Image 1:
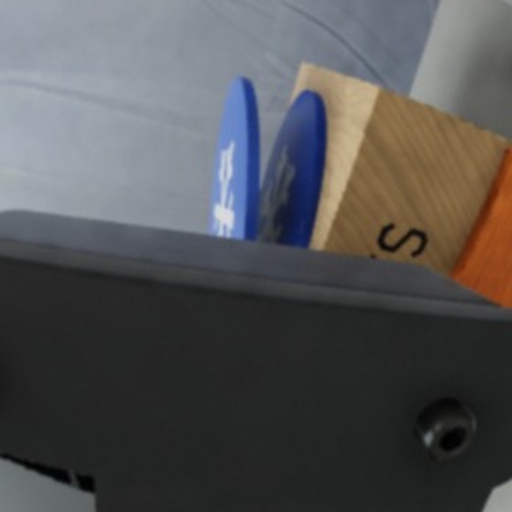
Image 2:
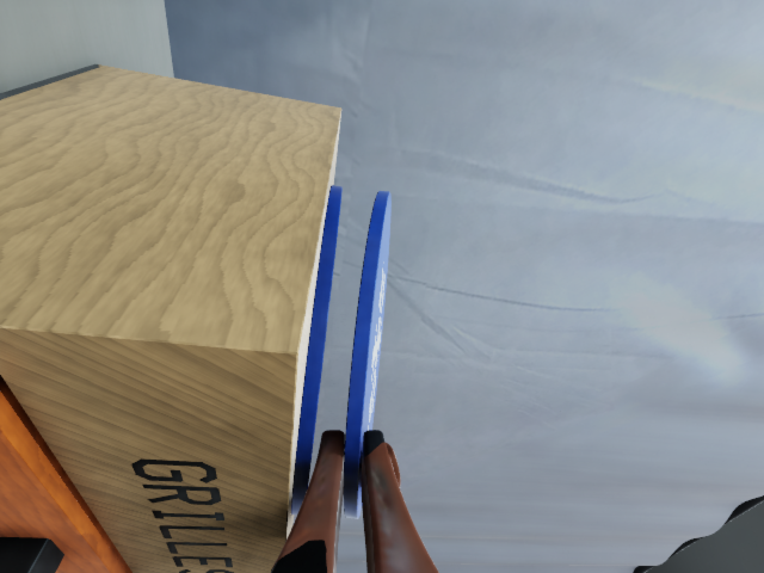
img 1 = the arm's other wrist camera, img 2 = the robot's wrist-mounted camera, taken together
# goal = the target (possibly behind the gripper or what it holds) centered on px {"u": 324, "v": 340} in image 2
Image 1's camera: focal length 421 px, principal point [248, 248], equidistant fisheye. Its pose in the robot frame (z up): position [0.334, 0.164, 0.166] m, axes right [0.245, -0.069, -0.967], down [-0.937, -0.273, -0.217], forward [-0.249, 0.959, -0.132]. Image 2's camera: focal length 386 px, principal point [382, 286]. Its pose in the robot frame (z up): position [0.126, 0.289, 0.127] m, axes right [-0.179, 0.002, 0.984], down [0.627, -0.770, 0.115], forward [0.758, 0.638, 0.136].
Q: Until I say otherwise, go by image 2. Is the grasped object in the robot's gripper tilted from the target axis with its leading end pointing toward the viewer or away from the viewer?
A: Away
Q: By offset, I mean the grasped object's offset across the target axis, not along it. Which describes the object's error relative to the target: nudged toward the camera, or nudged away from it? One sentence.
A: It's nudged toward the camera.
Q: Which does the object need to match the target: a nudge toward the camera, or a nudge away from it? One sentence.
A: It needs a nudge away from the camera.
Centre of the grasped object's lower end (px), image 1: [231, 215]
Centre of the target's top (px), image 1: [269, 220]
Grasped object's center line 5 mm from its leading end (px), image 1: [222, 214]
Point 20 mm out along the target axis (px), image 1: [234, 212]
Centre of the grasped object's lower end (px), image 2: [367, 344]
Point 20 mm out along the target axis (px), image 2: [364, 344]
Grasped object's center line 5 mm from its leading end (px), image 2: [377, 345]
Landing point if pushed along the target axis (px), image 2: [324, 340]
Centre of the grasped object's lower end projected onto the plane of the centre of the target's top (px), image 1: [269, 223]
